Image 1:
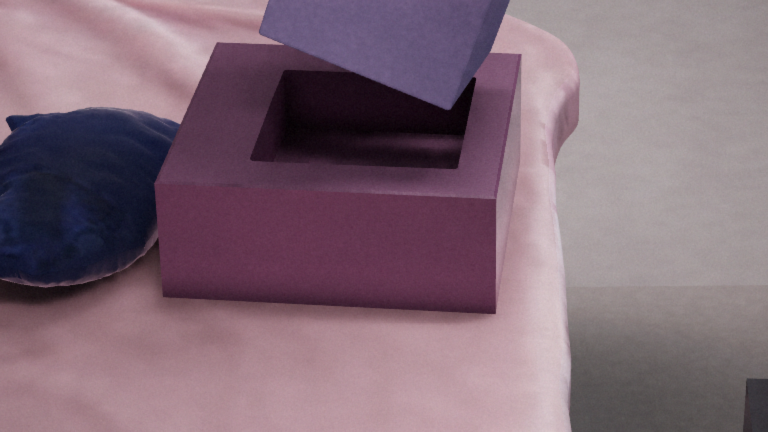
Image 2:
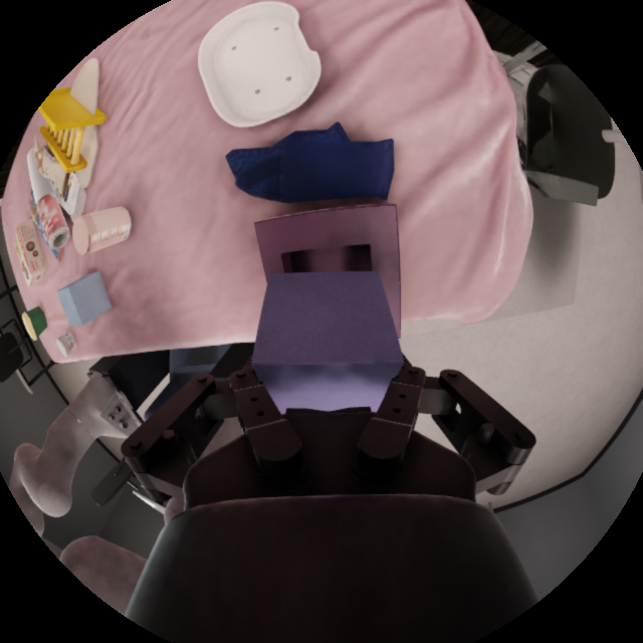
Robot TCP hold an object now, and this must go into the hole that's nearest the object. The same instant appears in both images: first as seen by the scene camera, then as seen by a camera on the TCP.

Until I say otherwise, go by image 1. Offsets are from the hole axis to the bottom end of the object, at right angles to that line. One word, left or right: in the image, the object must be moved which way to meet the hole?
left

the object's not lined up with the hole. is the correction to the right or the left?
to the left

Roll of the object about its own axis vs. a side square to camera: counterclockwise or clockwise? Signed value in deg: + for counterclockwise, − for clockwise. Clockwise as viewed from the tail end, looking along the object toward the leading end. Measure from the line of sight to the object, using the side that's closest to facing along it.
-8

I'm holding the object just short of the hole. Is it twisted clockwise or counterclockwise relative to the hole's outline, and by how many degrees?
Clockwise, 8 degrees.

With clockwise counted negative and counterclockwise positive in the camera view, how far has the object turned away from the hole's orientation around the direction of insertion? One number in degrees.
-8°

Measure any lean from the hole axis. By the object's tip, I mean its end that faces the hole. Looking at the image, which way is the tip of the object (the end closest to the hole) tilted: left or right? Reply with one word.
left

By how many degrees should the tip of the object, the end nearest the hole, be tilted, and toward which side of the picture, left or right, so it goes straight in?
19° to the right

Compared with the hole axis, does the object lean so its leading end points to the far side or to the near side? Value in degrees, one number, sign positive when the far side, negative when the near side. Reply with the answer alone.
-4

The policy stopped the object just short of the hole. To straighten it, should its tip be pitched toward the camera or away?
Its tip should be pitched away from the camera.

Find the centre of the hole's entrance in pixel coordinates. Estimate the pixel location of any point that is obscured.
(366, 117)

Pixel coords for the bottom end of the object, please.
(377, 44)

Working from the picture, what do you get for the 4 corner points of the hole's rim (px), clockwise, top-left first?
(283, 69), (476, 77), (457, 170), (248, 160)

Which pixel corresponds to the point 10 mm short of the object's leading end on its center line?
(386, 19)

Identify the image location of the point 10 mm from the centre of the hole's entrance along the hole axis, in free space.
(365, 92)

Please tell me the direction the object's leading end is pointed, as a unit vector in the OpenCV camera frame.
[-0.32, 0.86, 0.41]

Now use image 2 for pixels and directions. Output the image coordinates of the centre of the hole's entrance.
(329, 290)

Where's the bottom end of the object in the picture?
(325, 310)

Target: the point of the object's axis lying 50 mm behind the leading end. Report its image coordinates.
(326, 368)

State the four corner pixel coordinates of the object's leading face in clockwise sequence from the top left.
(269, 273), (378, 270), (367, 339), (284, 341)

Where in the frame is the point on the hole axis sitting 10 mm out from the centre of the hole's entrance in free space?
(328, 294)

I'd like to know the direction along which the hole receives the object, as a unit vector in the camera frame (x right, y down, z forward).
[0.15, -0.47, 0.87]

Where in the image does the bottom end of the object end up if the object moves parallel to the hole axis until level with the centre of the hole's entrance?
(329, 295)

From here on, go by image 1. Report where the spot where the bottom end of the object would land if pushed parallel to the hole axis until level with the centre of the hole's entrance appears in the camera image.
(379, 119)
